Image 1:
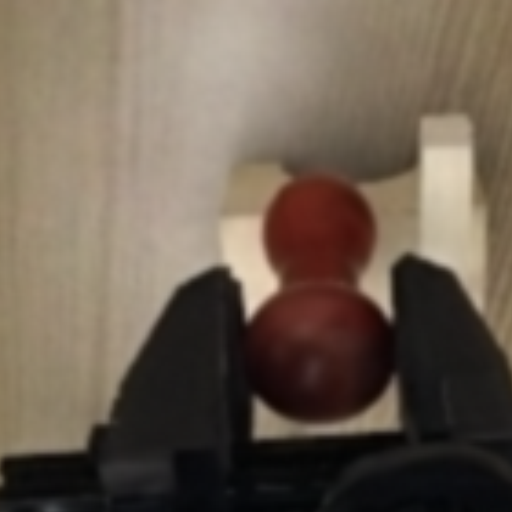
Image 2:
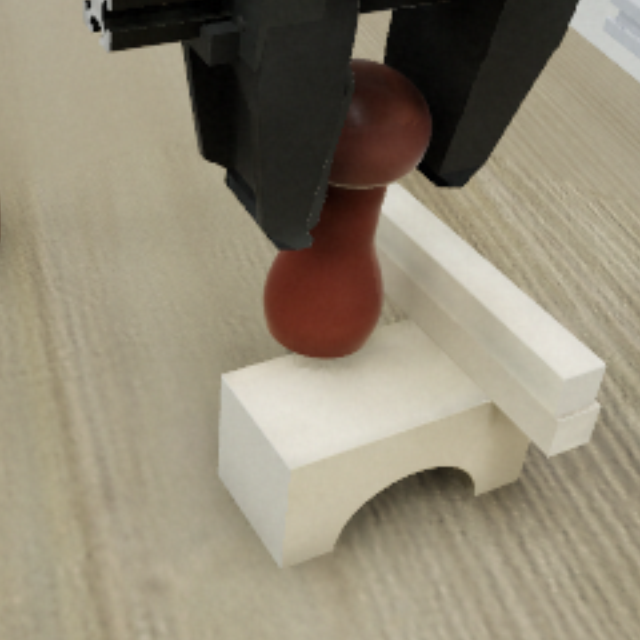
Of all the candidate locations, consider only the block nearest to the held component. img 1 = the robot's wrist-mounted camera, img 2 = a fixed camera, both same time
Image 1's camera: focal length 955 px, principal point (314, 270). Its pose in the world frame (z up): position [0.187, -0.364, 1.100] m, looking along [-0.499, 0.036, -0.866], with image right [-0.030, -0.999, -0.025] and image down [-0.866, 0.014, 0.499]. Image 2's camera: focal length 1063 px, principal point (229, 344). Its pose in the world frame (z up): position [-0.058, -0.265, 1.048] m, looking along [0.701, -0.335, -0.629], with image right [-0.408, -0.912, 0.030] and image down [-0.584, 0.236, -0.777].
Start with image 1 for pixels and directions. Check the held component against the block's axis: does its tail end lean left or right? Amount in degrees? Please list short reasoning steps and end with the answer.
Leading end at (319, 216)
50 mm back along its center line: (319, 362)
If it were straight, that would be at (313, 346)
The difference has a component of 6.2 px right
At about 5.71 px/mm, that's 6.2 / 5.71 = 1.1 mm
Its tail end leans asin(1.1 / 50) = 1° that way, so its leading end points left
Answer: right, 1°

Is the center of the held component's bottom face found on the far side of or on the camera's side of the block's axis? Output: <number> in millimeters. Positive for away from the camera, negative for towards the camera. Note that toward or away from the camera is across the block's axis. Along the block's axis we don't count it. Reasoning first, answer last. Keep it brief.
Image 1: leading end at (319, 216), block at (320, 269)
Image 2: leading end at (318, 323), block at (352, 387)
Let g be the gap along the axis, d the offset away from image 1's camera, and s the offset to the right in image 1
s ≈ -0.7 mm
In image 1 it looks -11.6 mm out along the axis: 0.5 g + 0.87 d = -11.6
In image 2 it looks 12.2 mm out along the axis: 0.76 g - 0.56 d + 0.33 s = 12.2
Solving: g = 4.6 mm, d = -16.0 mm
Answer: -16.0

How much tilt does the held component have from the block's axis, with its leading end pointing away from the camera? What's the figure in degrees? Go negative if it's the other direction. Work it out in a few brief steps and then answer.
If it were straight, the held component would be seen about 27° from end-on
It's seen about 31° from end-on
Its tail end leans 31 - 27 = 4° away from the camera, so its leading end points towards the camera
Answer: -4
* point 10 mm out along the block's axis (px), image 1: (319, 292)
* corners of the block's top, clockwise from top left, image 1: (217, 217), (416, 207), (418, 319), (231, 327)
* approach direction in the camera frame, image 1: [0.02, -0.50, 0.87]
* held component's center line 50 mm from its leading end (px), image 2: (355, 113)
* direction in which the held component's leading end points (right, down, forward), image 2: [-0.07, 0.74, 0.67]
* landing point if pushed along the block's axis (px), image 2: (316, 340)
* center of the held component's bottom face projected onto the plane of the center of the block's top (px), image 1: (319, 207)
